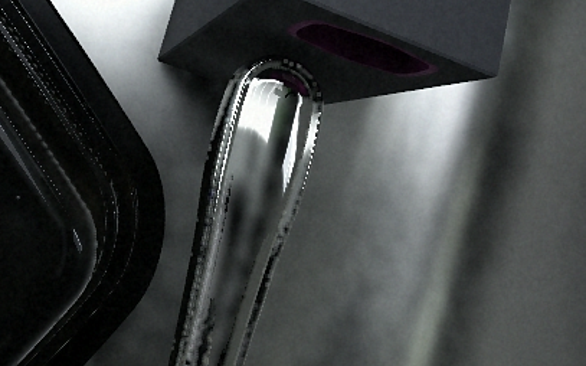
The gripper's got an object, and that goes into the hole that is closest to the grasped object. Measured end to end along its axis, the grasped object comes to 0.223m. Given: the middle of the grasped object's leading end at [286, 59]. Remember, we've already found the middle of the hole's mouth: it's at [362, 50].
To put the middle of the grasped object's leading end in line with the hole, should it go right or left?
Right
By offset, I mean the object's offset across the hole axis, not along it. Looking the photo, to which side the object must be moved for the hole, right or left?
Right
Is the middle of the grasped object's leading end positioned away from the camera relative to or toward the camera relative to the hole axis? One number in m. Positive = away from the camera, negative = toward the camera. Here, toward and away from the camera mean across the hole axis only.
+0.0097
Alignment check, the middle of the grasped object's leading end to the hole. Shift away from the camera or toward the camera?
Toward
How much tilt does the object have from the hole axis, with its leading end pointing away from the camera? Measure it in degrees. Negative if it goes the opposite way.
+4
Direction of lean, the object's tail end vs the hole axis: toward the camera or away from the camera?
Toward
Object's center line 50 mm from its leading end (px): [219, 315]
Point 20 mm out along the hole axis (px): [337, 157]
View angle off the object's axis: 71°
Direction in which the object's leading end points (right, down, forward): [0.27, -0.93, 0.25]
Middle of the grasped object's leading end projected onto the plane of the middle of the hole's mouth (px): [288, 49]
